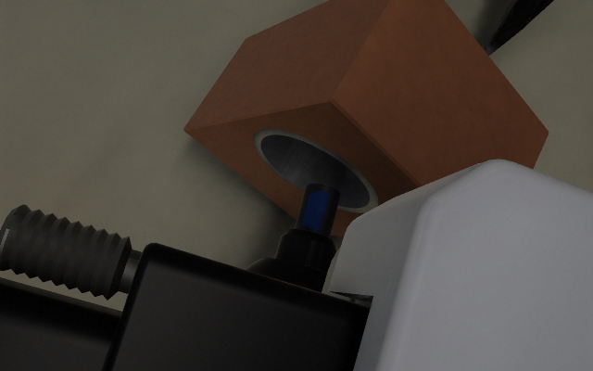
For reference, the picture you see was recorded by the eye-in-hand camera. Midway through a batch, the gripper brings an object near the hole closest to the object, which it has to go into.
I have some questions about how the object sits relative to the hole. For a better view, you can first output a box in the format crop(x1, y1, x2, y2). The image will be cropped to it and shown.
crop(240, 70, 470, 300)
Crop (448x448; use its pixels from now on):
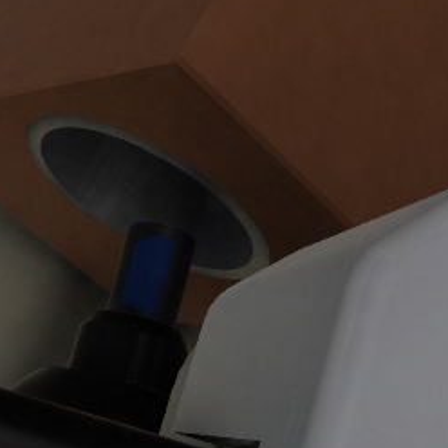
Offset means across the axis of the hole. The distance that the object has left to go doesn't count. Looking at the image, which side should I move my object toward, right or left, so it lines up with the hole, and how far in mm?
Left, 4.8 mm
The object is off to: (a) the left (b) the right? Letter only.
b
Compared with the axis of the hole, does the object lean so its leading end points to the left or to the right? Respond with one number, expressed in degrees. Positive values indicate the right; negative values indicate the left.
-14
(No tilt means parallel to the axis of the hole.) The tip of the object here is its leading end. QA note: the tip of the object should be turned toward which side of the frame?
Right
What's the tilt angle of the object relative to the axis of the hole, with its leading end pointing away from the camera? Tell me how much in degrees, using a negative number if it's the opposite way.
-1
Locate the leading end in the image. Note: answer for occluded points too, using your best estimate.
[163, 233]
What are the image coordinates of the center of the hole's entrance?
[144, 202]
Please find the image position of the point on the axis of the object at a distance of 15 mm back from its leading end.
[137, 329]
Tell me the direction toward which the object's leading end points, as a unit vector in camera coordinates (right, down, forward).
[0.26, -0.92, 0.28]
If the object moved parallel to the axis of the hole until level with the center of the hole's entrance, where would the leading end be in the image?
[172, 217]
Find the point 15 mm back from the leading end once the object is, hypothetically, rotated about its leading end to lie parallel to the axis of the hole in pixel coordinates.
[114, 318]
